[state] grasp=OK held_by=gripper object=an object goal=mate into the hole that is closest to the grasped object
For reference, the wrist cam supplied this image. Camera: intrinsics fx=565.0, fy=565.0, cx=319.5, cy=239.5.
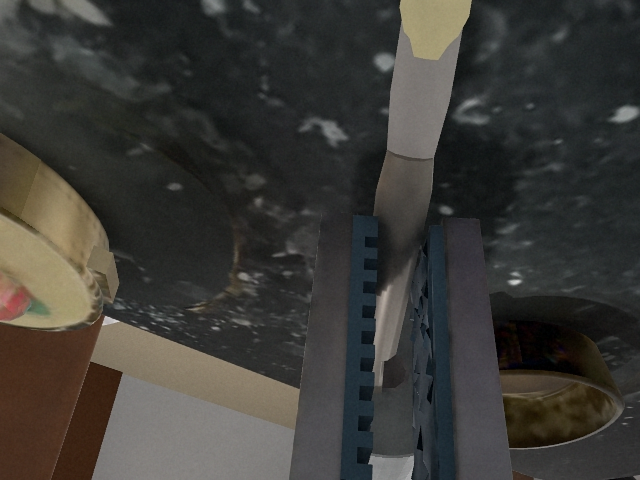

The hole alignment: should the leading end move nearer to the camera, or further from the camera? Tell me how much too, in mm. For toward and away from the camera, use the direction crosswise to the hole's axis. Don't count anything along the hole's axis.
8 mm further

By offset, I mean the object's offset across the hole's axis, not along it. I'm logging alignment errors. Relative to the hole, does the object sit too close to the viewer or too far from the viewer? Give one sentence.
It sits too close to the viewer.

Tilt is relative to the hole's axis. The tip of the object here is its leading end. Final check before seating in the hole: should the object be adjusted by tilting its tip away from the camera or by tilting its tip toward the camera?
It should be adjusted by tilting its tip 4° away from the camera.

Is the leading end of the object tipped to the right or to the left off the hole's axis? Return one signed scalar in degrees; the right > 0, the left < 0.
2

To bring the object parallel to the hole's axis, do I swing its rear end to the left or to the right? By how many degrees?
2° right

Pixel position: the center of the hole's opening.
(386, 371)

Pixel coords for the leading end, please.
(370, 390)

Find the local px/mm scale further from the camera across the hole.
3.5

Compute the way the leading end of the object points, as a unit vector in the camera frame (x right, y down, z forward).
[-0.01, 0.64, 0.76]

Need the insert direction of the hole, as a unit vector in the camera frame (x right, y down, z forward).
[-0.02, 0.58, 0.81]

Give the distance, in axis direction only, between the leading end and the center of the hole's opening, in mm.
4

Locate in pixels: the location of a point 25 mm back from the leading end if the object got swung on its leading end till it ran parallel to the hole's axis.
(380, 348)

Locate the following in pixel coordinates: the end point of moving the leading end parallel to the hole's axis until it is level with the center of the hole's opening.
(369, 395)

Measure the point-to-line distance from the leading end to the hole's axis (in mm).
8
